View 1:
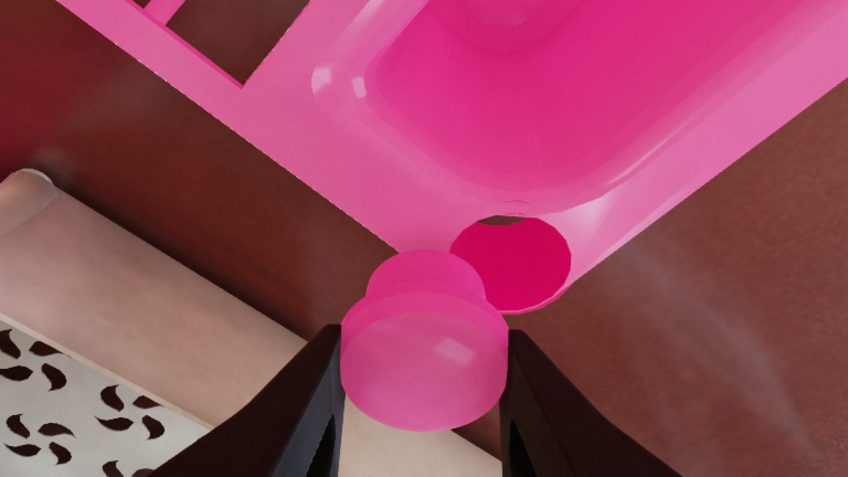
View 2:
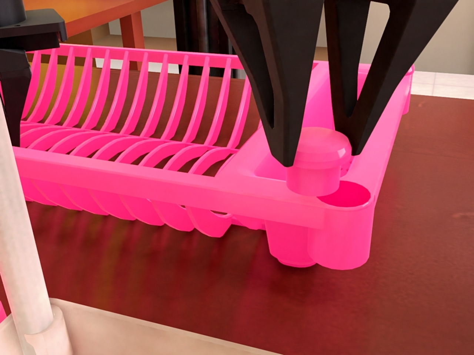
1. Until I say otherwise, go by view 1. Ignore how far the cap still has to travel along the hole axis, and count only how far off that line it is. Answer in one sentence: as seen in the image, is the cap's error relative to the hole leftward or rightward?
Its error is leftward.
